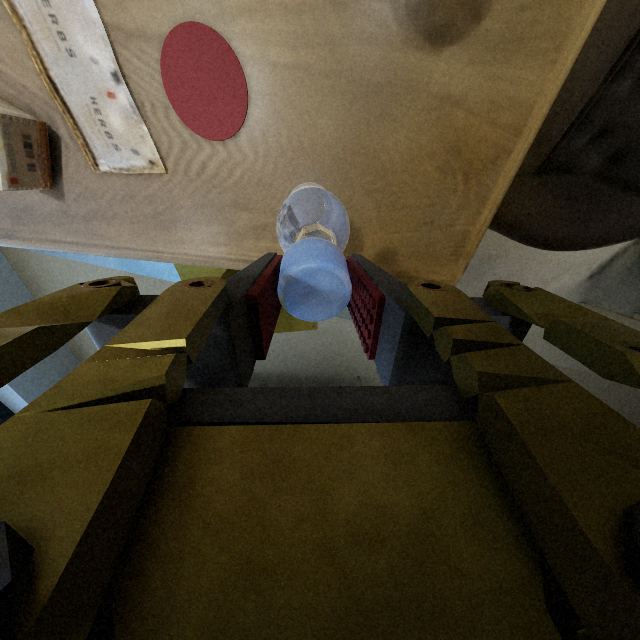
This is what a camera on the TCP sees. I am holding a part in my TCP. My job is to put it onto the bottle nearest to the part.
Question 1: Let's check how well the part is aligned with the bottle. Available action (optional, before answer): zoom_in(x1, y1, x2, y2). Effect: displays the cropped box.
zoom_in(240, 200, 370, 330)
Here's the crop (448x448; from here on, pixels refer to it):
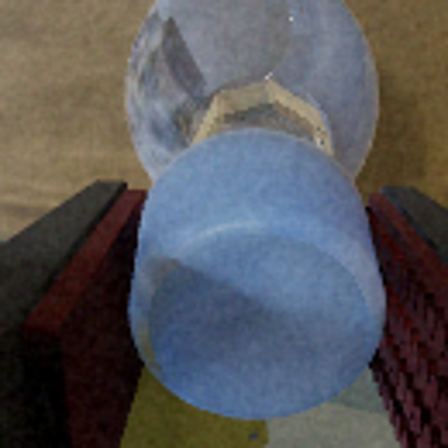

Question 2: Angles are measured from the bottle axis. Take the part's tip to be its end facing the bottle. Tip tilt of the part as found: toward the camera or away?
As found, the tip is tilted 9° toward the camera.

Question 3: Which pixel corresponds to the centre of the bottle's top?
(265, 182)

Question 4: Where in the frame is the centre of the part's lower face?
(254, 237)

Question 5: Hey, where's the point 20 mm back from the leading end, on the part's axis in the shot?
(258, 320)

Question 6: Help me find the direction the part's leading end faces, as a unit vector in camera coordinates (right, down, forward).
[-0.04, -0.68, 0.73]

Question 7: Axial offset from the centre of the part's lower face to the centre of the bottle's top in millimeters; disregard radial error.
27 mm

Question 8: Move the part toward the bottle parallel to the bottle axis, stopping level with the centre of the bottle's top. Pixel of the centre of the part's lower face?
(250, 181)
